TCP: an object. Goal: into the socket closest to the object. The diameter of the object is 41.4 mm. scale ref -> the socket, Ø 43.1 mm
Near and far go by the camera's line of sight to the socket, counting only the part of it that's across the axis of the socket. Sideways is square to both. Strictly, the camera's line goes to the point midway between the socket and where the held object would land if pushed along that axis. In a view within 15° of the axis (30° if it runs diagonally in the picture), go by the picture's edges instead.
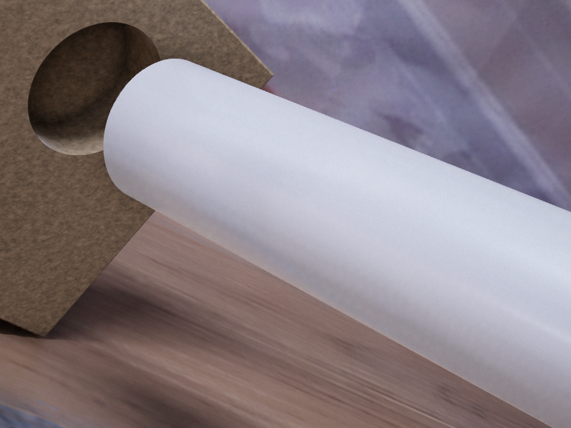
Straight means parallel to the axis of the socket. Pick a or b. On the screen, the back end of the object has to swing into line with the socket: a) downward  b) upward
a
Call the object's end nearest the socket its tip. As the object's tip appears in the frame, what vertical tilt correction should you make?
Tip tilted up
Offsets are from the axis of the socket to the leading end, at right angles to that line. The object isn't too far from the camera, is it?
Yes, it is.
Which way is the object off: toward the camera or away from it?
Away from the camera, 7.5 mm.
